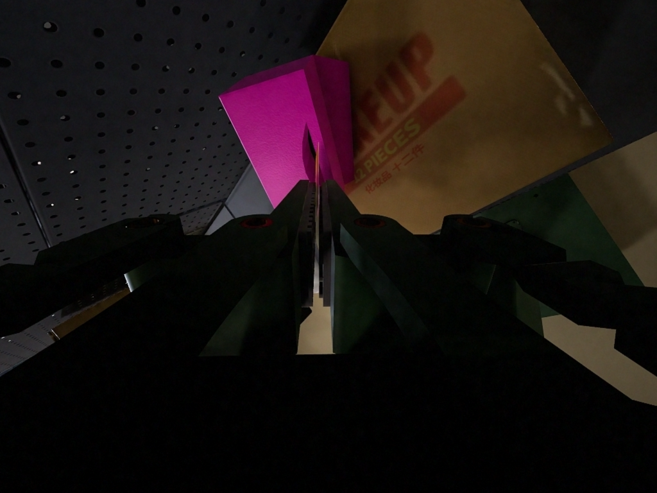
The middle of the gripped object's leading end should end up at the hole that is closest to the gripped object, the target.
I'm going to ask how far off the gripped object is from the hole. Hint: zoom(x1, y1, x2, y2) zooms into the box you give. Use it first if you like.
zoom(250, 90, 430, 270)
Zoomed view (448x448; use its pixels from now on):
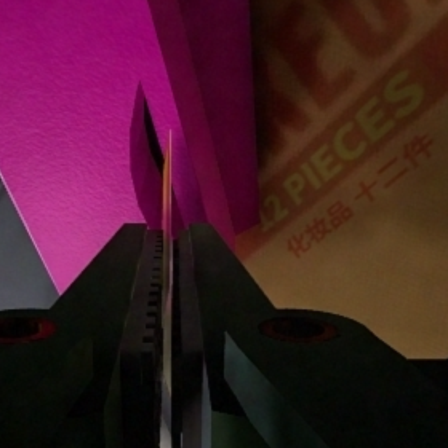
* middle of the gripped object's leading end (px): (186,230)
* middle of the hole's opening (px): (156,200)
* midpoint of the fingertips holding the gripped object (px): (168,286)
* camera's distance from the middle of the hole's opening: 15.6 cm
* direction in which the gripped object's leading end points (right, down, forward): [-0.02, -0.76, 0.65]
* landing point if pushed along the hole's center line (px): (187,220)
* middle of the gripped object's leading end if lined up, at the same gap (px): (154,210)
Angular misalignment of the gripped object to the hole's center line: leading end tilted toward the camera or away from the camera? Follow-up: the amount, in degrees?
4.9° toward
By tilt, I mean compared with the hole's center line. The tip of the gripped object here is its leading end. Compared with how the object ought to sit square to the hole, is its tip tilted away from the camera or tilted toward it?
Toward it
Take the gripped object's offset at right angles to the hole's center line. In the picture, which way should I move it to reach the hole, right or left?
left
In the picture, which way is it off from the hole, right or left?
right
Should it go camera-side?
Yes.
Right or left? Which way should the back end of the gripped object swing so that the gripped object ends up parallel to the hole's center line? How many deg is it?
4.6° left
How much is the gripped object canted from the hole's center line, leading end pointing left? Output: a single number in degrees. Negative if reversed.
4.6
